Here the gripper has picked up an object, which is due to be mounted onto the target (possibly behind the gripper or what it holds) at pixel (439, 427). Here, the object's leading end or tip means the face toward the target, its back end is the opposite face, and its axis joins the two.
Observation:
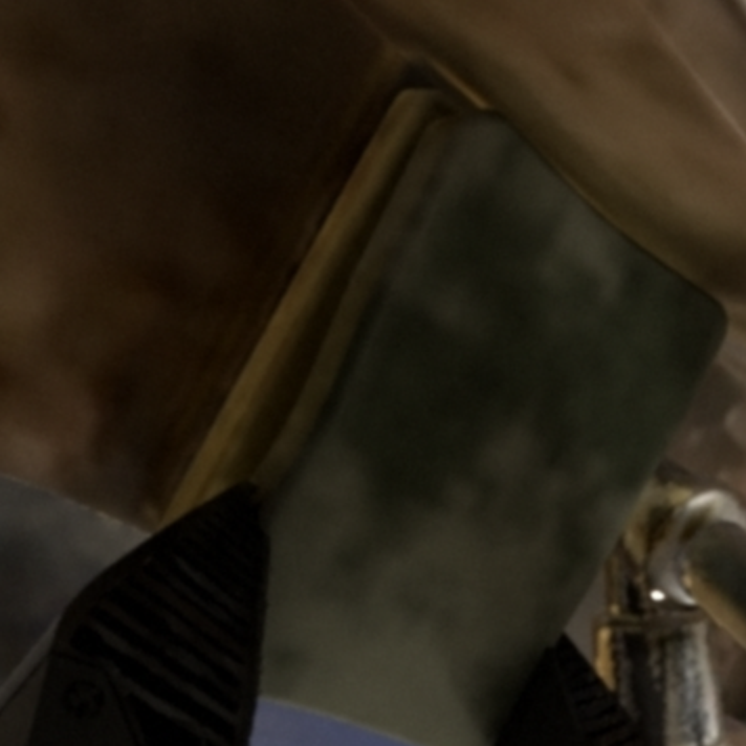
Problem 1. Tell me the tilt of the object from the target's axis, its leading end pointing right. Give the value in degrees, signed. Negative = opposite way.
-3

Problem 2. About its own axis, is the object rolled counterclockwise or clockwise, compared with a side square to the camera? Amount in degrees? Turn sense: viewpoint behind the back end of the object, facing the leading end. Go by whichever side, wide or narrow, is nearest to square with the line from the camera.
5° counterclockwise

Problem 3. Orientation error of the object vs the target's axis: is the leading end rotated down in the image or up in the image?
down

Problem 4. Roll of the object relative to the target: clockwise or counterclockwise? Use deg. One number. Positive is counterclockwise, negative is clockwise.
0

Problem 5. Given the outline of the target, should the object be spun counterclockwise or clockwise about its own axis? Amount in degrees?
0°
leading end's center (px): x=442, y=454
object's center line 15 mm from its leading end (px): x=475, y=474
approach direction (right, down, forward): [-0.38, -0.40, 0.84]
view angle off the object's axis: 29°
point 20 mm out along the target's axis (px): x=476, y=462
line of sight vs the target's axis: 30°
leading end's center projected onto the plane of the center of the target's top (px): x=423, y=434
